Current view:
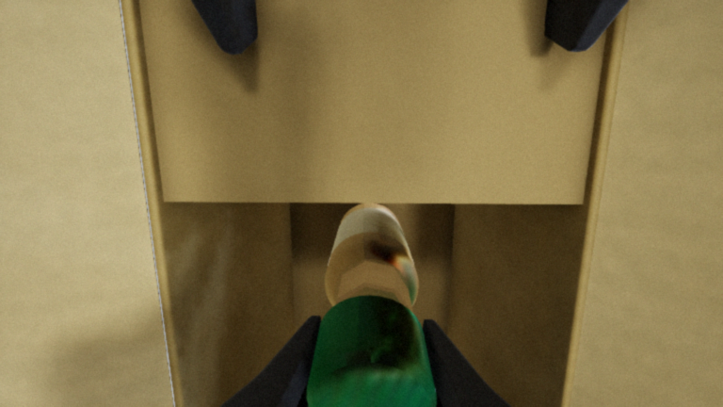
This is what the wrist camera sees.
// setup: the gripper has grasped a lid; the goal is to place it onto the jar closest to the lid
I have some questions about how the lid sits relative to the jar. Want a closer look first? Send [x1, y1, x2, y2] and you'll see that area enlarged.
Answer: [320, 177, 550, 407]
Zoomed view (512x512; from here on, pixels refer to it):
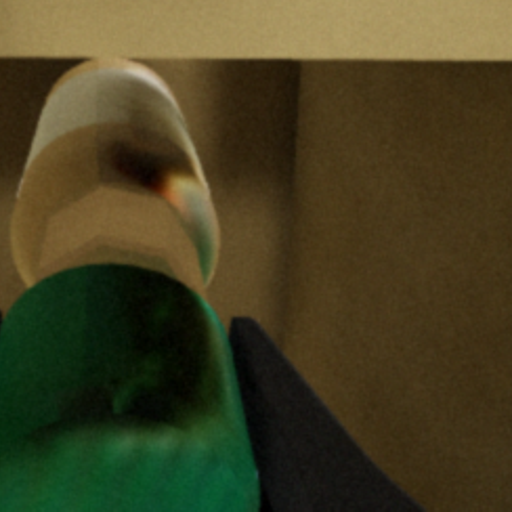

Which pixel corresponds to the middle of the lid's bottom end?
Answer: (113, 360)

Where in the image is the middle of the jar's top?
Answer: (115, 321)

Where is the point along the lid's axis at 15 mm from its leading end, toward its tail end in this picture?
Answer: (111, 452)

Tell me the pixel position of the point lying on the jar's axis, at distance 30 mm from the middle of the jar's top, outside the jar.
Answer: (114, 477)

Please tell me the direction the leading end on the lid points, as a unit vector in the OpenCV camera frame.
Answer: [0.04, -0.35, 0.94]

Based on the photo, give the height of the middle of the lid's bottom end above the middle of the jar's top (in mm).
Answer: 7

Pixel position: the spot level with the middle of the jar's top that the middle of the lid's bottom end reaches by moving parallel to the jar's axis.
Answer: (113, 332)

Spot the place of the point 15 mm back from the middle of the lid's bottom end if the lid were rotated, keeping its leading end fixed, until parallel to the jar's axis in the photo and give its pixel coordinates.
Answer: (112, 437)

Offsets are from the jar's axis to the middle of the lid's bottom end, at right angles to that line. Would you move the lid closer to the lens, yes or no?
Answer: Yes

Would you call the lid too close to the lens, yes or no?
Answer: No

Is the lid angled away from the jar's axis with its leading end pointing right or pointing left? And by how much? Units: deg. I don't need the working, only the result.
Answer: 0.2 degrees right

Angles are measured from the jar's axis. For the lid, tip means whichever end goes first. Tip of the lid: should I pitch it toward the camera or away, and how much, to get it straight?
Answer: Away, 8.0°

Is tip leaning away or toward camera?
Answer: toward
